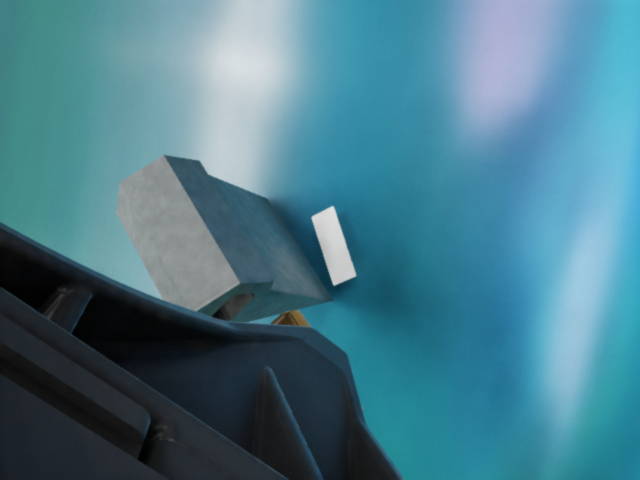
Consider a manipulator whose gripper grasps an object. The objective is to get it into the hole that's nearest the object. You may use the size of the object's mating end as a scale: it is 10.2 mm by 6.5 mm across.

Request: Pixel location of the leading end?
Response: (278, 320)
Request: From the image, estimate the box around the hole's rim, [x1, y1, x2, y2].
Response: [200, 292, 258, 327]
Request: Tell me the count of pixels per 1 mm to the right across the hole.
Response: 4.4
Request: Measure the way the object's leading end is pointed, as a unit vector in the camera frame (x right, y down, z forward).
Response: [-0.55, -0.78, 0.30]
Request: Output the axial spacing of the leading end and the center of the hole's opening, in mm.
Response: 7.5 mm
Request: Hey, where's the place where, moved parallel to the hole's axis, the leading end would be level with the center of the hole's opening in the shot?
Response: (262, 294)
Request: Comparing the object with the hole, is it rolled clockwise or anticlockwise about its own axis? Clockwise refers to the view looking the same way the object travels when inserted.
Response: Clockwise
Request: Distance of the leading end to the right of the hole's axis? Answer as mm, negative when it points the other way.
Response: 8.5
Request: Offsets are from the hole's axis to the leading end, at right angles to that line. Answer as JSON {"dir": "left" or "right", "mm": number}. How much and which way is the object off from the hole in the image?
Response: {"dir": "right", "mm": 8.5}
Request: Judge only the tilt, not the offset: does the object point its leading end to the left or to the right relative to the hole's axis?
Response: Left
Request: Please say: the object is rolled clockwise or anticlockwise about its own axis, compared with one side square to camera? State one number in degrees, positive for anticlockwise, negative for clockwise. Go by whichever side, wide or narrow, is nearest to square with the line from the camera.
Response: 26
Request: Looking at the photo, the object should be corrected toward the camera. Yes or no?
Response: Yes
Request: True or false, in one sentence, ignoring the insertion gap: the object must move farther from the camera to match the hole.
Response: False, it must not move farther from the camera.
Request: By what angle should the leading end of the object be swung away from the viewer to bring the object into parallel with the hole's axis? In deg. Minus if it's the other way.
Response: 4
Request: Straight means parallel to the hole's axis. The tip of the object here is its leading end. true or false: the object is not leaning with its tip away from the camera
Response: true
